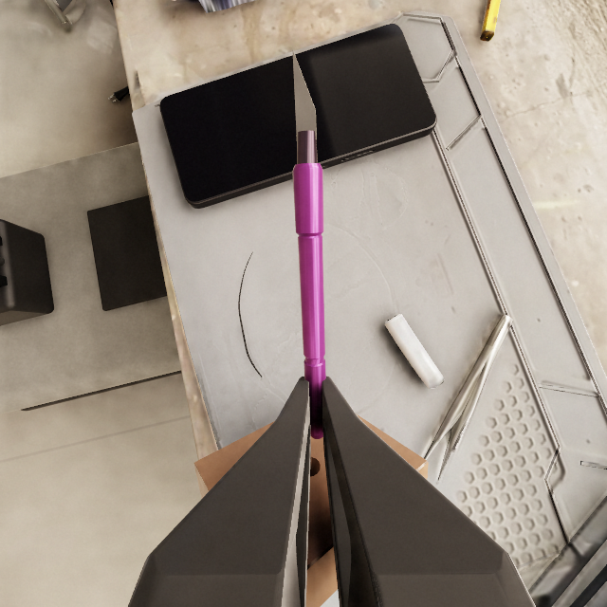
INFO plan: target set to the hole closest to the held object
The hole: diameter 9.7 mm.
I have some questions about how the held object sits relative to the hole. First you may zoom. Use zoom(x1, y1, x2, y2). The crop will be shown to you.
zoom(240, 380, 390, 530)
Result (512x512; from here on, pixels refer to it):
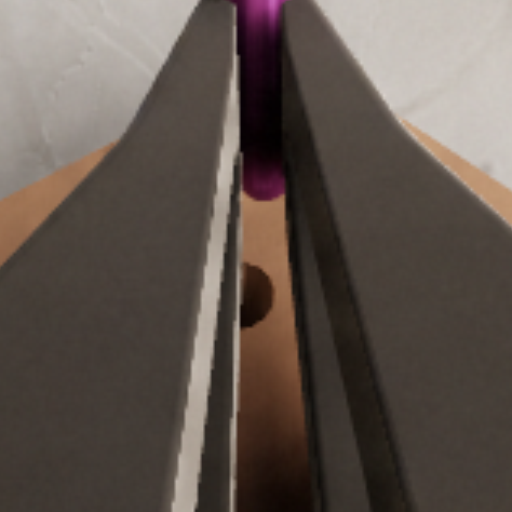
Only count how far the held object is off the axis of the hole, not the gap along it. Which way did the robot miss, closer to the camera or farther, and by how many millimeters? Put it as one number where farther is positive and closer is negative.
+2 mm
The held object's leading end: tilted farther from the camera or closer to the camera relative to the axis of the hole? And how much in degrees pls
2 degrees farther
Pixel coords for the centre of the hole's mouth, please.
(231, 294)
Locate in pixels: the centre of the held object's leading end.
(264, 184)
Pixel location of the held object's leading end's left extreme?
(232, 185)
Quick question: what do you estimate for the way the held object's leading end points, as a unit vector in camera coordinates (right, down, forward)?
[0.04, 0.94, 0.33]
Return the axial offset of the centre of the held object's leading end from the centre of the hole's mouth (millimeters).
13
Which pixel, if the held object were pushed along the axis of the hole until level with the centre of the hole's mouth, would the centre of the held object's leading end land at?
(270, 274)
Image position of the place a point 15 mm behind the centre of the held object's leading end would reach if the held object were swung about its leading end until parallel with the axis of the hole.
(257, 68)
